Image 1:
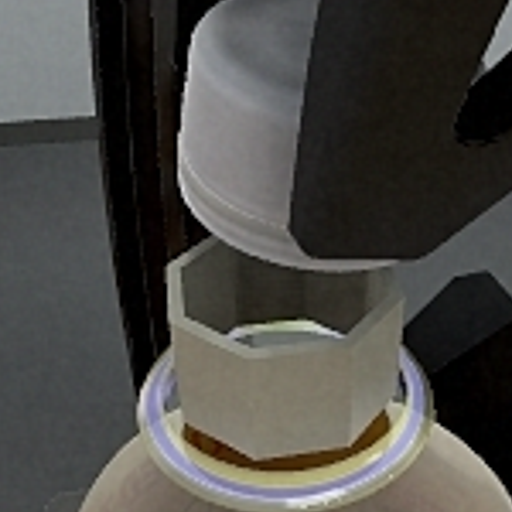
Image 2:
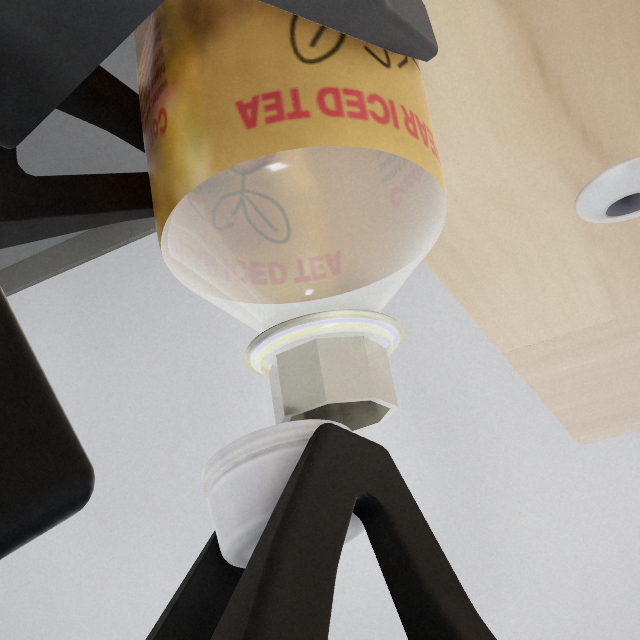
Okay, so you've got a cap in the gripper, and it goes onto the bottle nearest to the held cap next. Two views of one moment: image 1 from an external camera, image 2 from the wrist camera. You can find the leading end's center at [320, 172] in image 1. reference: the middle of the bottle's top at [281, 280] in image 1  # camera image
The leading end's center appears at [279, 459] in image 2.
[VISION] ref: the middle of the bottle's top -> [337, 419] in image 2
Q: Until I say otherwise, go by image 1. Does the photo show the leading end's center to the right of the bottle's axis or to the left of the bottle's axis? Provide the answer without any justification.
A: right

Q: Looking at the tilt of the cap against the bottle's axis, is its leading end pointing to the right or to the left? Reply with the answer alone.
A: left

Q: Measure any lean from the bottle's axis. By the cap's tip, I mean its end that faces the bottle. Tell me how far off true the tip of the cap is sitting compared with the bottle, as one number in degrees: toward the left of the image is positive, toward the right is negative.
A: 5°

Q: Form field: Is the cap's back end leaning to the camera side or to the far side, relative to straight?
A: The back end leans 10° to the camera side.

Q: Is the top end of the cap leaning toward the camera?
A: Yes

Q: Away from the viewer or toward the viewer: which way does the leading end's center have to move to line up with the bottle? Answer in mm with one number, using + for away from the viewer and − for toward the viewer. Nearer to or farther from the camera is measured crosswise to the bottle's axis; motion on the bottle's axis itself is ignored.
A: -11.5

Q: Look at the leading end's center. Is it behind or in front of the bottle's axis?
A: behind
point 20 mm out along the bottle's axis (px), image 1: [283, 83]
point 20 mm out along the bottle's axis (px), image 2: [355, 523]
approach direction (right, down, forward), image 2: [-0.16, -0.89, 0.42]
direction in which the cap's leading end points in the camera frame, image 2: [-0.27, -0.79, 0.54]
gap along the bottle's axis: 5.8 mm
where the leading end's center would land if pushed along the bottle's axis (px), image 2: [275, 430]
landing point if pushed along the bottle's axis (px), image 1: [319, 220]
